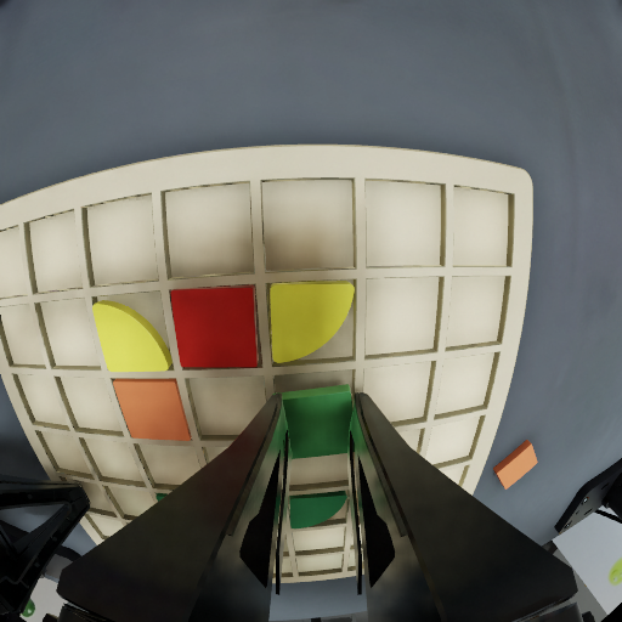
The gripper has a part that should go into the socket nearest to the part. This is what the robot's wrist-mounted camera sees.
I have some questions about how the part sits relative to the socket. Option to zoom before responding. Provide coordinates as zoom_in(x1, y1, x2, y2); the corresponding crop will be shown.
zoom_in(230, 350, 380, 500)
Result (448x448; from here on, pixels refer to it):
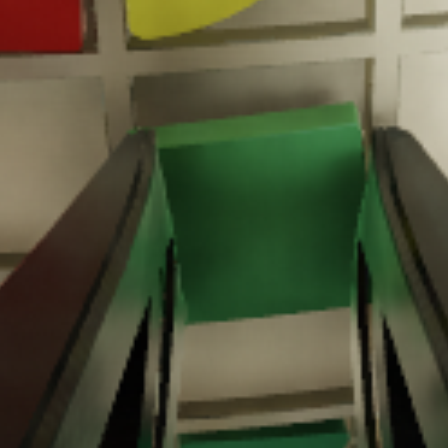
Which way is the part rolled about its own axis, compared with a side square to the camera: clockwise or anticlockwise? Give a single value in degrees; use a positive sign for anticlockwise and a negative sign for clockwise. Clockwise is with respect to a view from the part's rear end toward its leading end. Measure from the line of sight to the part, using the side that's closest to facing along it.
9
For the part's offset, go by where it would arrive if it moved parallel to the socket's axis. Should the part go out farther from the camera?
No
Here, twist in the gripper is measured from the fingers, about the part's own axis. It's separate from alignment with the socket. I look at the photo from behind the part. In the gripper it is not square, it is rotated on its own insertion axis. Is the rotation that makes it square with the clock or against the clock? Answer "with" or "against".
with
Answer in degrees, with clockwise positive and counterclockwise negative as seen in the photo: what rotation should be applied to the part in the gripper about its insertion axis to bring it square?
+8°
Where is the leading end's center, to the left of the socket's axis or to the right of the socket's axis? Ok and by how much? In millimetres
Left, 0.8 mm
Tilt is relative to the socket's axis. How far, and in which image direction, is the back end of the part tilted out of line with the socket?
6° to the left
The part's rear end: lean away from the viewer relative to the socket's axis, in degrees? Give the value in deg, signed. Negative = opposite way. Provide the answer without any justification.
-2
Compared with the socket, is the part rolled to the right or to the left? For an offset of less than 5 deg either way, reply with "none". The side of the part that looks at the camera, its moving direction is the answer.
Left
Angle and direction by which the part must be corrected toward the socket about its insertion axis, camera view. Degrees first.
7° clockwise
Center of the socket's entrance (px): (255, 169)
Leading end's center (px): (256, 209)
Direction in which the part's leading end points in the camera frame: [0.02, -0.26, 0.96]
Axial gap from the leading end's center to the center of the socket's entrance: 3.3 mm
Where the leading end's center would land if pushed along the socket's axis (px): (253, 192)
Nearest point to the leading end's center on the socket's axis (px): (259, 185)
